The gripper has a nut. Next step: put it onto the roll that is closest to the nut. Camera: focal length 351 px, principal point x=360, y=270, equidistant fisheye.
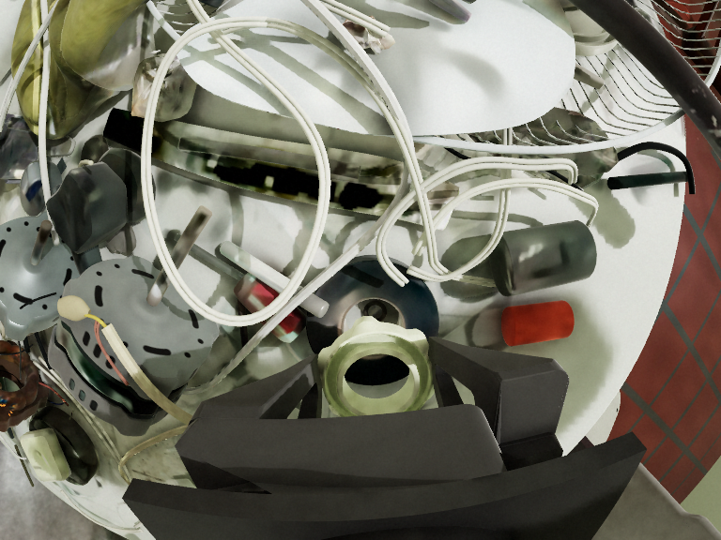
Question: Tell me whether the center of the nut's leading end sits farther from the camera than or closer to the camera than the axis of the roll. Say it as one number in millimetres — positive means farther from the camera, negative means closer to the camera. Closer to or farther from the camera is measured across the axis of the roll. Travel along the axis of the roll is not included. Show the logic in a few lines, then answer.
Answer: Leading end at x=376, y=370, roll at x=373, y=327
Gap along the axis ≈ 42.8 mm
Pushed straight on, it lands at x=373, y=336
Its miss has a component of 8.7 px farther from the camera
Scale that way ≈ 1.63 px/mm
Offset = 8.7 / 1.63 = 5.3 mm
=> 5.3
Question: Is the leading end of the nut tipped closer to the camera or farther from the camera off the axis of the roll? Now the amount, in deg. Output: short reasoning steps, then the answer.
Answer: Leading end at x=376, y=370
10 mm back along its center line: x=377, y=381
If it were straight, that would be at x=377, y=381
The difference has a component of 0.1 px farther from the camera
At about 1.98 px/mm, that's 0.1 / 1.98 = 0.1 mm
Its tail end leans asin(0.1 / 10) = 1° that way, so its leading end points closer to the camera
=> closer, 1 degree
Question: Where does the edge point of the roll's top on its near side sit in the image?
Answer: x=367, y=260
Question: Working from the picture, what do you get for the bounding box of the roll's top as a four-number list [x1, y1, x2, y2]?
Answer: [306, 261, 440, 385]
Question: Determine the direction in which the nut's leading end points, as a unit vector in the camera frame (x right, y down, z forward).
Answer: [0.00, -0.20, 0.98]
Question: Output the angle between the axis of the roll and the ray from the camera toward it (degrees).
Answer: 21 degrees
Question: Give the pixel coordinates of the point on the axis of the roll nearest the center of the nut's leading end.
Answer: x=376, y=360
